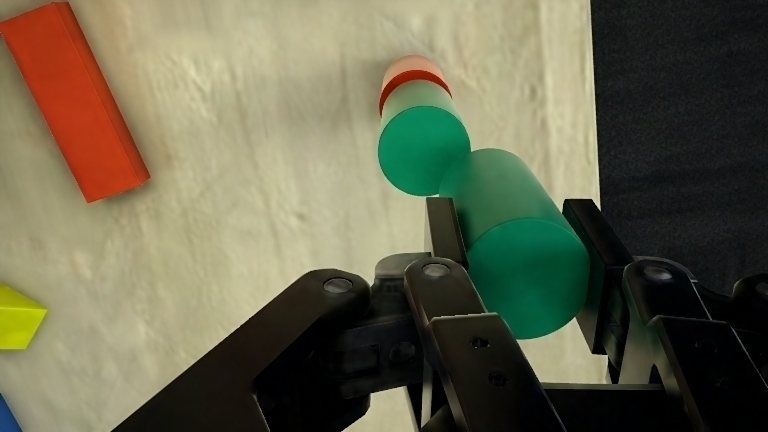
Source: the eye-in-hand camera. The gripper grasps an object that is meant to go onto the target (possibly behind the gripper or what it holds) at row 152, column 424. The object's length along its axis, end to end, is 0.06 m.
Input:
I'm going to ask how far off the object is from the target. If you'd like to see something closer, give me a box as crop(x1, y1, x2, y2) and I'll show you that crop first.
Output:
crop(320, 70, 630, 380)
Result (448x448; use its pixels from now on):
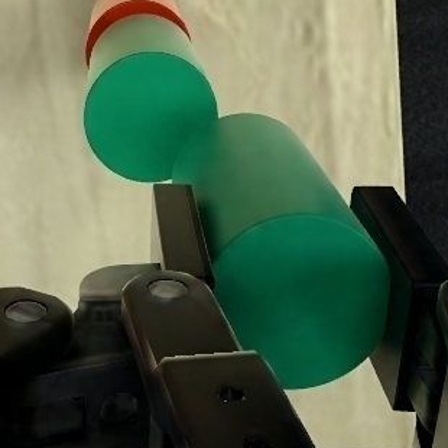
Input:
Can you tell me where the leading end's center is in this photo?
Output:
[242, 181]
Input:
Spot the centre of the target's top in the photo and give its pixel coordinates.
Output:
[150, 119]
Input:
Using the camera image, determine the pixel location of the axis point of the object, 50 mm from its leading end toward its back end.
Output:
[285, 280]
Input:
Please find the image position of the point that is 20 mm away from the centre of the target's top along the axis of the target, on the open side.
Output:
[154, 143]
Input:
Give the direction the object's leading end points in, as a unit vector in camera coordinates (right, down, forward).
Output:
[0.01, -0.34, 0.94]
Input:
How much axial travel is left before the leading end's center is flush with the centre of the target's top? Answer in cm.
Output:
Unclear from nearly end-on: probably 0.00 to 1.90 cm. A look from the side would help.
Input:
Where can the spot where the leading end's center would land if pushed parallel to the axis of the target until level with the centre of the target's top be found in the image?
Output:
[234, 162]
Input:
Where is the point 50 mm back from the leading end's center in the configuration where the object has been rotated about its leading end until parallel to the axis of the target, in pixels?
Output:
[280, 274]
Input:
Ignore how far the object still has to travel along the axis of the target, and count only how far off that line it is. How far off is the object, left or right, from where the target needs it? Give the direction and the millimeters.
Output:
14.9 mm right
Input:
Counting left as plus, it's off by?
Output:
-14.9 mm
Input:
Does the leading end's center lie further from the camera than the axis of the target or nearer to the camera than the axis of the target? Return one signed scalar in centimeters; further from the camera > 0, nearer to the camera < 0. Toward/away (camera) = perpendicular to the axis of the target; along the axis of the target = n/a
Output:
1.49
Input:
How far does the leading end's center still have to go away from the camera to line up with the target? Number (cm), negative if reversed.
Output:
-1.49
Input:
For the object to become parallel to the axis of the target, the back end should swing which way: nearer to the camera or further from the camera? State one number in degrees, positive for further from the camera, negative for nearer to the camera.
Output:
-1.4
